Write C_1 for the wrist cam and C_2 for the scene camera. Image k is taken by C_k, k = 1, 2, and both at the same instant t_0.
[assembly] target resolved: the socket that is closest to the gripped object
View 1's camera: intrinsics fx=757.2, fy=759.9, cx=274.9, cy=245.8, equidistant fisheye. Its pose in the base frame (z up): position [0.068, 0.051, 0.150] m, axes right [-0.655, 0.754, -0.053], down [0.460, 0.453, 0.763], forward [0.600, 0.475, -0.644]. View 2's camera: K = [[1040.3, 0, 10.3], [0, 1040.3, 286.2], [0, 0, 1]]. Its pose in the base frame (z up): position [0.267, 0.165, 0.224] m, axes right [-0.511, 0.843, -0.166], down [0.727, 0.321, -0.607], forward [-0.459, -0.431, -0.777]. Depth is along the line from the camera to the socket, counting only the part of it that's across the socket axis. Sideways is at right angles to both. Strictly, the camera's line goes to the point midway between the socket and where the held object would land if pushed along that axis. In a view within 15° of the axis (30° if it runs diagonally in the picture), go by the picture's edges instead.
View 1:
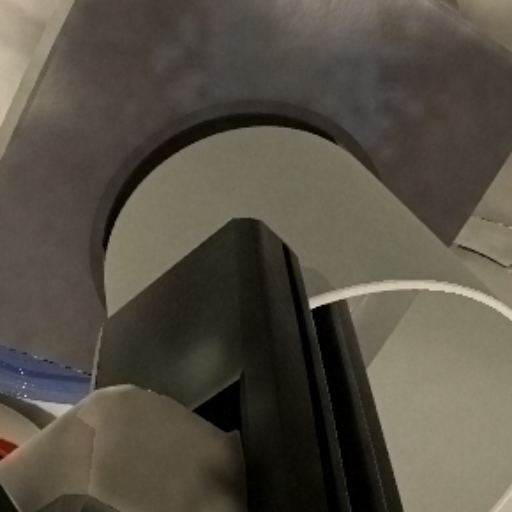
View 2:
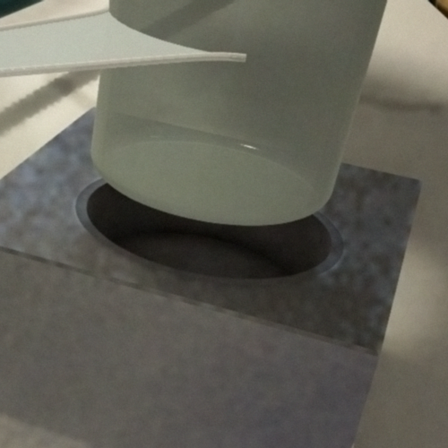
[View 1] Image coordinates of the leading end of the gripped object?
x=249, y=260

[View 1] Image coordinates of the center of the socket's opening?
x=244, y=248

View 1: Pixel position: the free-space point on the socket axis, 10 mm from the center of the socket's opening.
x=258, y=278

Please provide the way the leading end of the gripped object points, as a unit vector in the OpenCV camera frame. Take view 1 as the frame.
[-0.26, -0.46, 0.85]

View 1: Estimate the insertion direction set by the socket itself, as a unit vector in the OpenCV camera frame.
[-0.25, -0.47, 0.85]

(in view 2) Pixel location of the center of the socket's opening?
x=207, y=220

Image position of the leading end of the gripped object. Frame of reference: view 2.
x=207, y=179

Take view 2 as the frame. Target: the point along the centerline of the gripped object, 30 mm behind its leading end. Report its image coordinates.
x=239, y=21

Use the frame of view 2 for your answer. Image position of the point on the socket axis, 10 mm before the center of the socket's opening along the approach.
x=217, y=172

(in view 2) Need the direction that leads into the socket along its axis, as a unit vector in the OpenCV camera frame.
[-0.09, 0.87, 0.48]

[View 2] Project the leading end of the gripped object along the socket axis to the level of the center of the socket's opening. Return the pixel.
x=200, y=215

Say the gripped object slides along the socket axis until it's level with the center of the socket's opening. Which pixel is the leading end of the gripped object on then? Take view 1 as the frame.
x=239, y=237

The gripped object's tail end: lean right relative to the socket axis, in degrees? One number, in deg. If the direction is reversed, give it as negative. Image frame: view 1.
+1

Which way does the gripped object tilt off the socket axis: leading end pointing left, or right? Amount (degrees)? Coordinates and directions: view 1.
left, 1°

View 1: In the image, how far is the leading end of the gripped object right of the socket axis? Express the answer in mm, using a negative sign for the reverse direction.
-0.1

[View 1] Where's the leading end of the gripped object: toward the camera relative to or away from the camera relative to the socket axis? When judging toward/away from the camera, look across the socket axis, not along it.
toward

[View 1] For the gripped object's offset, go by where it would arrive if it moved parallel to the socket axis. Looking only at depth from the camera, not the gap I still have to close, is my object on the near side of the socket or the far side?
It's on the near side.
